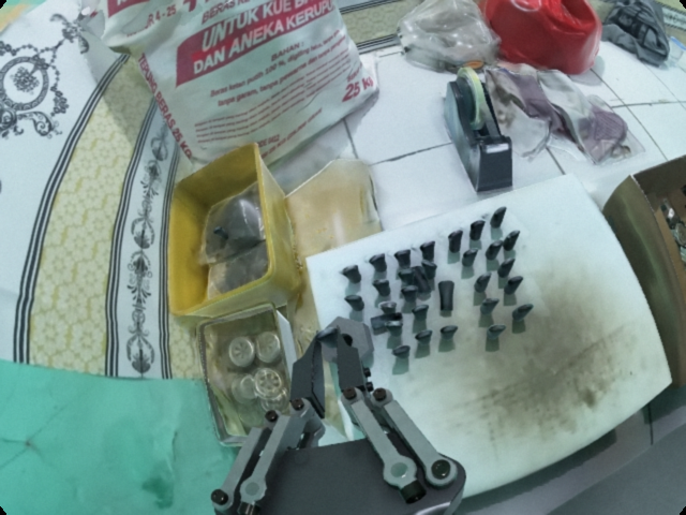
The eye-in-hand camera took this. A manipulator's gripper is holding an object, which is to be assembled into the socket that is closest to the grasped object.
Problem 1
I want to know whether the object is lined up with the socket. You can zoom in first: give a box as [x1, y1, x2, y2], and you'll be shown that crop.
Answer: [300, 280, 410, 390]
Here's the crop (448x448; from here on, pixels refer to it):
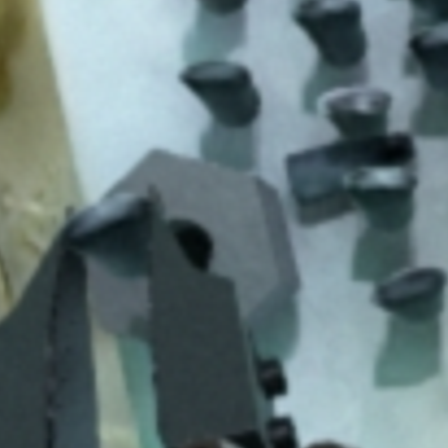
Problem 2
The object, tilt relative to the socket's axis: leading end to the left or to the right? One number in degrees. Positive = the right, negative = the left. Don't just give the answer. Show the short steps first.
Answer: Leading end at [132, 247]
20 mm back along its center line: [106, 224]
If it were straight, that would be at [95, 237]
The difference has a component of 10.4 px to the right
At about 6.43 px/mm, that's 10.4 / 6.43 = 1.6 mm
Its tail end leans asin(1.6 / 20) = 5° that way, so its leading end points to the left
So: -5
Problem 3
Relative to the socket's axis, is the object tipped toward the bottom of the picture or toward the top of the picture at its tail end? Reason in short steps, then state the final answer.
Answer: Leading end at [132, 247]
20 mm back along its center line: [106, 224]
If it were straight, that would be at [95, 237]
The difference has a component of 13.5 px toward the top of the picture
At about 6.7 px/mm, that's 13.5 / 6.7 = 2.0 mm
Its tail end leans asin(2.0 / 20) = 6° that way, so its leading end points toward the bottom of the picture
So: Up
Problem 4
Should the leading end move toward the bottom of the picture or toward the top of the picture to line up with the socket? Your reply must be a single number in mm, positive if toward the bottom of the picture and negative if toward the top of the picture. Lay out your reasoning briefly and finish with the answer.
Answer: Leading end at [132, 247], socket at [176, 253]
Gap along the axis ≈ 23.3 mm
Pushed straight in, it lands at [167, 257]
Its miss has a component of 4.2 px toward the bottom of the picture
Scale that way ≈ 5.44 px/mm
Offset = 4.2 / 5.44 = 0.8 mm
So: -0.8
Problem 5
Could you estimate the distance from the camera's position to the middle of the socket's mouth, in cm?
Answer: 21.9 cm
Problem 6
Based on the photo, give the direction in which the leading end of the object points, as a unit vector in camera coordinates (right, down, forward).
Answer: [0.16, 0.44, 0.88]
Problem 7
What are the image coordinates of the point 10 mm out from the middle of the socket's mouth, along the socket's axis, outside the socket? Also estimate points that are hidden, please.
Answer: [162, 249]
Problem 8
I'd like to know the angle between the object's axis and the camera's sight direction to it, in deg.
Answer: 15°
